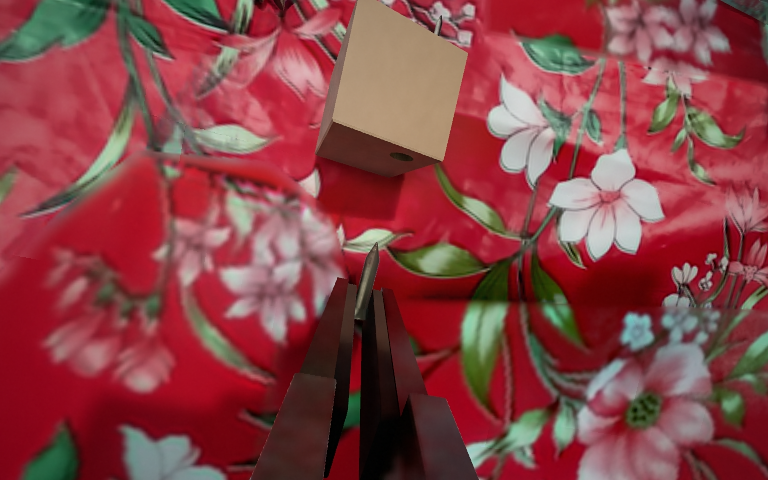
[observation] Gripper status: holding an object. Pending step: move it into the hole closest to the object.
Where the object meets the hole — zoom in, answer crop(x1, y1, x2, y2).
crop(210, 70, 490, 350)
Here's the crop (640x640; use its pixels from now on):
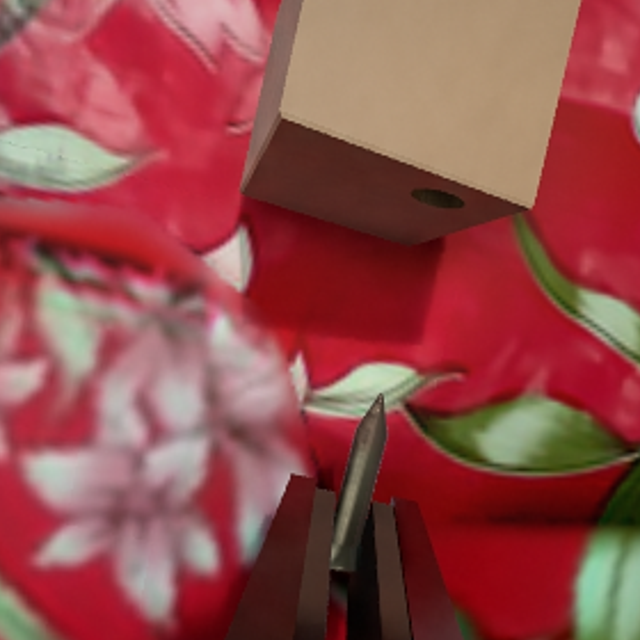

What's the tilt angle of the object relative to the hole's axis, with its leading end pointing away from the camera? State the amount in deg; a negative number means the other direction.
-1

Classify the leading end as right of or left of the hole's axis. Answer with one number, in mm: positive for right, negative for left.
-1.7

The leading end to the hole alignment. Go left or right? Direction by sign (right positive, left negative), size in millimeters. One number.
+1.7
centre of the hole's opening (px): [437, 199]
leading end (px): [381, 393]
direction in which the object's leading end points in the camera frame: [0.25, -0.97, -0.05]
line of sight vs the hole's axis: 74°
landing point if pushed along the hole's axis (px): [425, 197]
